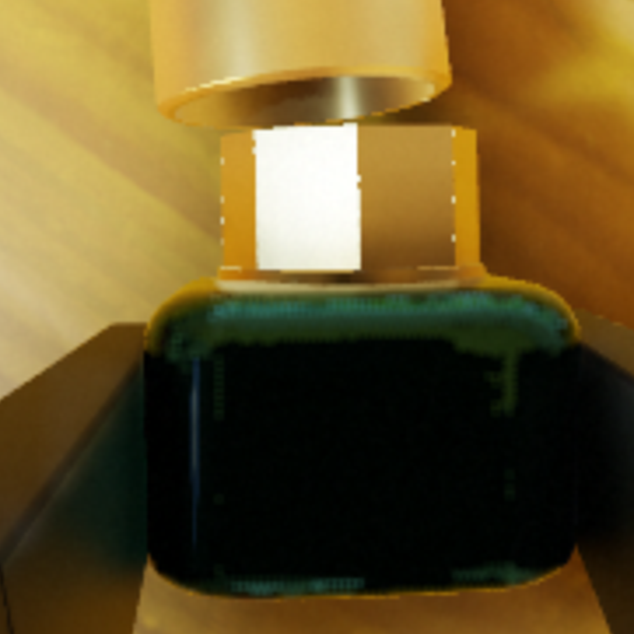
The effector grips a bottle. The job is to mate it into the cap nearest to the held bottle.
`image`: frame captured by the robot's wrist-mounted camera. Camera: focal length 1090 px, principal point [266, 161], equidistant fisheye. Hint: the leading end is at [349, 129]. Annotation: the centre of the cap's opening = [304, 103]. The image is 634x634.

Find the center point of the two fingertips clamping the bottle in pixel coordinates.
[328, 369]
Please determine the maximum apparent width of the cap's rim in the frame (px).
259
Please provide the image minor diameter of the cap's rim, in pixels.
44
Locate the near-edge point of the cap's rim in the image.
[299, 78]
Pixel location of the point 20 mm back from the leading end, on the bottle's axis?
[351, 330]
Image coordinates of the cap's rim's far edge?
[309, 123]
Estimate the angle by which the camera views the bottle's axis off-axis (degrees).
85
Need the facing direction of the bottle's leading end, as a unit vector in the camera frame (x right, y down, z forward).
[-0.01, -1.00, 0.06]
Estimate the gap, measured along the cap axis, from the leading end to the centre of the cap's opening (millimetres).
3.7
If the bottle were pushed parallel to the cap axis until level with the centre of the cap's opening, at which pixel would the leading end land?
[345, 93]
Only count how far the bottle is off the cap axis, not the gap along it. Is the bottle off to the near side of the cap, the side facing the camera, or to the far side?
near
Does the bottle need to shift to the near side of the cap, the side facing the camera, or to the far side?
far
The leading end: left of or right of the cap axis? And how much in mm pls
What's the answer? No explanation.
4.2 mm right
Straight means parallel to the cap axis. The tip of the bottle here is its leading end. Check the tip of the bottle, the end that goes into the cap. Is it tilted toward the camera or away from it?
Toward the camera
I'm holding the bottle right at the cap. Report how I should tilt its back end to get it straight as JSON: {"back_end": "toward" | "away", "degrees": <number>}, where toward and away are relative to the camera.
{"back_end": "toward", "degrees": 3}
